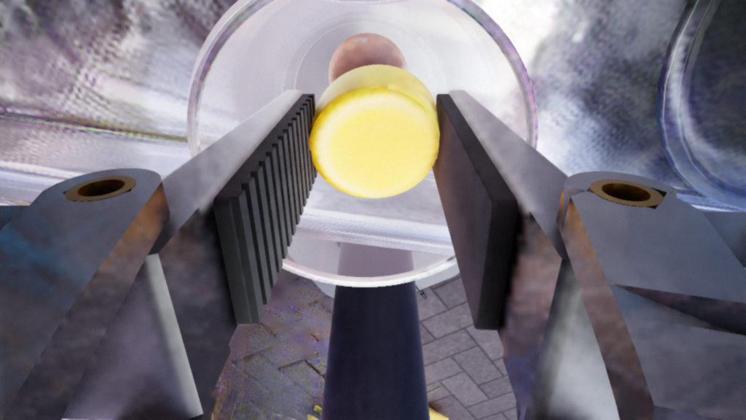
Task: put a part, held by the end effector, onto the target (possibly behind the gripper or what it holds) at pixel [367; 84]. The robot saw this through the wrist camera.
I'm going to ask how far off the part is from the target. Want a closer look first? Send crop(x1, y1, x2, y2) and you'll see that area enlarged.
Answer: crop(290, 30, 480, 220)
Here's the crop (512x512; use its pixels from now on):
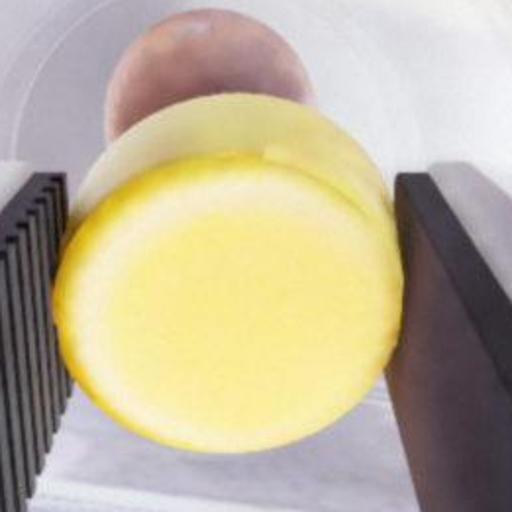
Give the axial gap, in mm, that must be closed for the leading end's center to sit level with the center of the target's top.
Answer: 16.7 mm
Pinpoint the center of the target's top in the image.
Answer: (208, 146)
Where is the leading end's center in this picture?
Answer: (230, 245)
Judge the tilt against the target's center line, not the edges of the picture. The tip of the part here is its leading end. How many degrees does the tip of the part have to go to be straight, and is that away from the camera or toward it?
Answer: 7°, away from the camera
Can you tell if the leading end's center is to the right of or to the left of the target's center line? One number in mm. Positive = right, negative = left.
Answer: 2.6
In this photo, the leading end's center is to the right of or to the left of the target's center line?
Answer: right
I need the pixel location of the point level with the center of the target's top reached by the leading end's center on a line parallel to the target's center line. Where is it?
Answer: (230, 187)
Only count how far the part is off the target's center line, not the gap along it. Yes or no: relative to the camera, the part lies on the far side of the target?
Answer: Yes
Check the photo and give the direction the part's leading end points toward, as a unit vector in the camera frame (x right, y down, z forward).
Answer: [0.01, -0.66, 0.75]
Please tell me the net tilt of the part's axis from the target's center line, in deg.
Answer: 7°
